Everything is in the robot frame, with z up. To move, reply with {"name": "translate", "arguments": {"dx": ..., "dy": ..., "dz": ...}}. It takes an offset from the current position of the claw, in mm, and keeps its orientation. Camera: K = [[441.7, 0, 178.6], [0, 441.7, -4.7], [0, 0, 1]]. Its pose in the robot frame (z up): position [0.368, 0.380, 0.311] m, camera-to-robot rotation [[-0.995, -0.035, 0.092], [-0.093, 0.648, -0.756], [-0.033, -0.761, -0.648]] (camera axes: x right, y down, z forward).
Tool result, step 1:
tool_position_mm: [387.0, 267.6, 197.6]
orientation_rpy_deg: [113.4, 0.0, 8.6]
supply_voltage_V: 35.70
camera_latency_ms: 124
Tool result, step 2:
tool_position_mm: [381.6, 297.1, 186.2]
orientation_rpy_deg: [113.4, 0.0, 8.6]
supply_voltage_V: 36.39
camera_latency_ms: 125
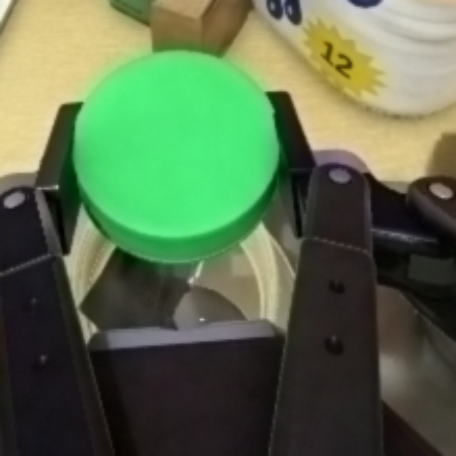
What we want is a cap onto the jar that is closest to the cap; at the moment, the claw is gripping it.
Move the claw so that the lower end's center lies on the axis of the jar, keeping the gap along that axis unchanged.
{"name": "translate", "arguments": {"dx": -1.6, "dy": 27.5, "dz": 0.0}}
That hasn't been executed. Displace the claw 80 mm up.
{"name": "translate", "arguments": {"dx": 0.0, "dy": 0.0, "dz": 80.0}}
